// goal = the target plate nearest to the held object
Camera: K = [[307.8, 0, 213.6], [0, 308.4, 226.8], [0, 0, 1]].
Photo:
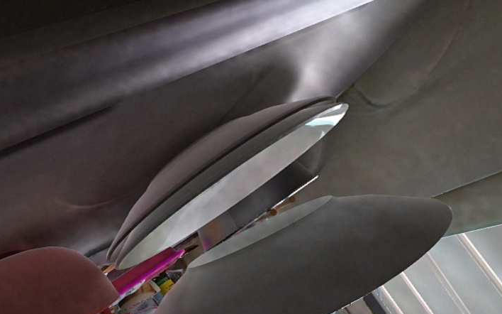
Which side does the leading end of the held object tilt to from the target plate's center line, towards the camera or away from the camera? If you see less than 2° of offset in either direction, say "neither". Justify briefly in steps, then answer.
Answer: If it were straight, the held object would be seen about 92° from end-on
It's seen about 95° from end-on
Its tail end leans 95 - 92 = 3° away from the camera, so its leading end points towards the camera
Answer: Towards
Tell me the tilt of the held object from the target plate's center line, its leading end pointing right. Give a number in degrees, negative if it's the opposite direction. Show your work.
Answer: Leading end at (256, 231)
20 mm back along its center line: (269, 257)
If it were straight, that would be at (273, 255)
The difference has a component of 4.3 px left
At about 1.5 px/mm, that's 4.3 / 1.5 = 2.9 mm
Its tail end leans asin(2.9 / 20) = 8° that way, so its leading end points right
Answer: 8
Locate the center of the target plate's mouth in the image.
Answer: (228, 196)
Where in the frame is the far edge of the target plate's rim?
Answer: (234, 204)
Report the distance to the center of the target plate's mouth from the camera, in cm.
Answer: 24.4 cm
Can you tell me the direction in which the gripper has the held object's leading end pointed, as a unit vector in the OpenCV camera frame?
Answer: [-0.45, -0.89, -0.02]
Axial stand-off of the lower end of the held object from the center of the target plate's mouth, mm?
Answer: 33.2 mm
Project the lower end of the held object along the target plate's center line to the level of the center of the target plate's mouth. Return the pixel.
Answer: (228, 190)
